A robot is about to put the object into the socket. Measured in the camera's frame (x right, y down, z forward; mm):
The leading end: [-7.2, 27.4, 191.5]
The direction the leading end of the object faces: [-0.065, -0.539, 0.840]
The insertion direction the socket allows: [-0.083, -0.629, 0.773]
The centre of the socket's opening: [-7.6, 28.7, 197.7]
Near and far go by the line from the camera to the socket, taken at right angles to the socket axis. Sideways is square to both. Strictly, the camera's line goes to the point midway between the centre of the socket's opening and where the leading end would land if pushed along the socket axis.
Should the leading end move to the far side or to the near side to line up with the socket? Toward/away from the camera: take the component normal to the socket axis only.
Far side
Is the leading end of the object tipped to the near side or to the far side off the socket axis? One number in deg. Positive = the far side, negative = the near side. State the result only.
+6
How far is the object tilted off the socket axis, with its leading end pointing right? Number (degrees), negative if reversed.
+1
